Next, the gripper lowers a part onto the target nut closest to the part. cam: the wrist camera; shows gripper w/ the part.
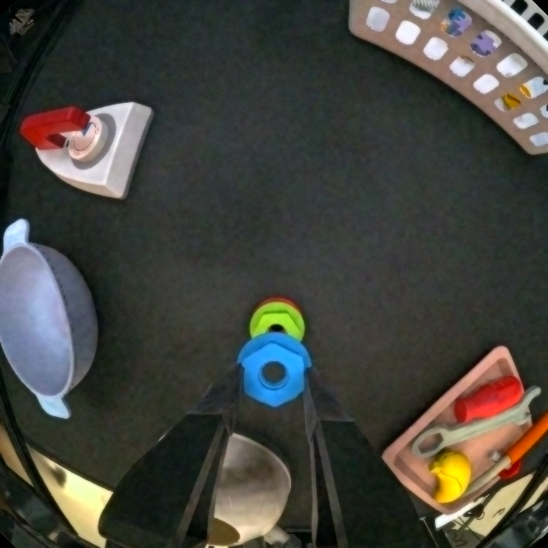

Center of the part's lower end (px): x=273, y=368
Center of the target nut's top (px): x=276, y=334
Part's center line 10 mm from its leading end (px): x=273, y=374
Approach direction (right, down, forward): [0.04, -0.06, 1.00]
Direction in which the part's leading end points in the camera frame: [0.01, 0.13, 0.99]
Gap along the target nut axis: 3.46 cm
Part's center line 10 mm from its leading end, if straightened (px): x=272, y=378
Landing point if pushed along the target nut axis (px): x=276, y=344
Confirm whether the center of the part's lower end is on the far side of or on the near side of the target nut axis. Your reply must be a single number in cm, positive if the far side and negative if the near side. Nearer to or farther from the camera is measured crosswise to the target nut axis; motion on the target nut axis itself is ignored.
0.60
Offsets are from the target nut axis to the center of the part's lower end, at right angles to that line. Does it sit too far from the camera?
Yes.
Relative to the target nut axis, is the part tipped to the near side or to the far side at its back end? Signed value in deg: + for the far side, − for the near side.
-11.1
